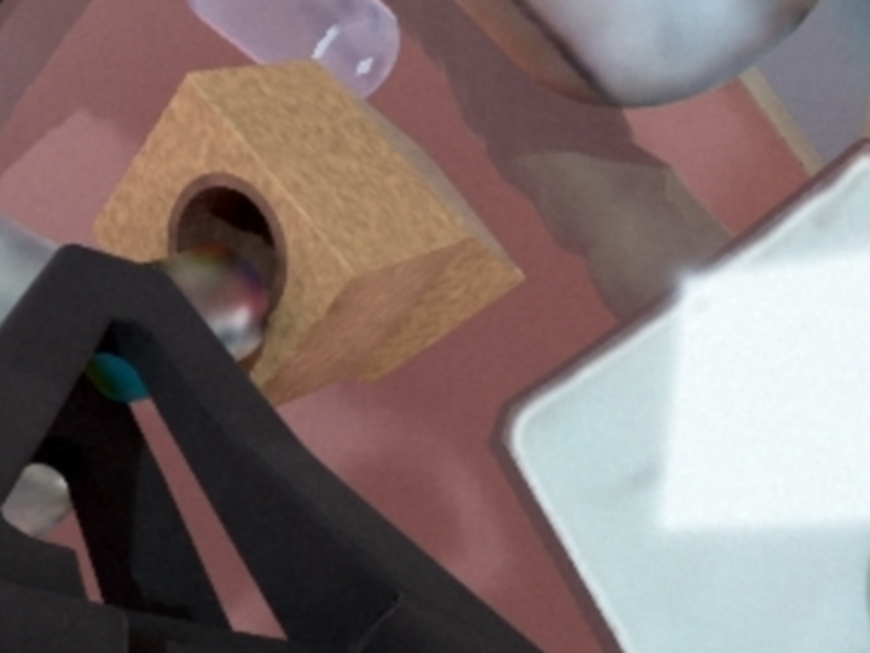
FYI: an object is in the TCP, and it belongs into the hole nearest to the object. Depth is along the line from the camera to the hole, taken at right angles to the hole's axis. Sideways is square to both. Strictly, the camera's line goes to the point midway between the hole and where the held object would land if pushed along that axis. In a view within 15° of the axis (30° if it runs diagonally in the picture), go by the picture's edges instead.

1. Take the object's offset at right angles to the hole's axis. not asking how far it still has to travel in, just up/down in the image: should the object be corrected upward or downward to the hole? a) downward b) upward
b
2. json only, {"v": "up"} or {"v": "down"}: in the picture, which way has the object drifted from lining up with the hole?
{"v": "down"}
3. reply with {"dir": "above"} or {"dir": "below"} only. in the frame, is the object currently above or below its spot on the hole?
{"dir": "below"}
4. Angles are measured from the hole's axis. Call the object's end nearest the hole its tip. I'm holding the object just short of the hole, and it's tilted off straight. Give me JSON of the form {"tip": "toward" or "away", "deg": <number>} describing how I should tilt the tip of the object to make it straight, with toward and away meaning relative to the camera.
{"tip": "toward", "deg": 8}
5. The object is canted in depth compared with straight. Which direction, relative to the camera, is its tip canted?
Away from the camera
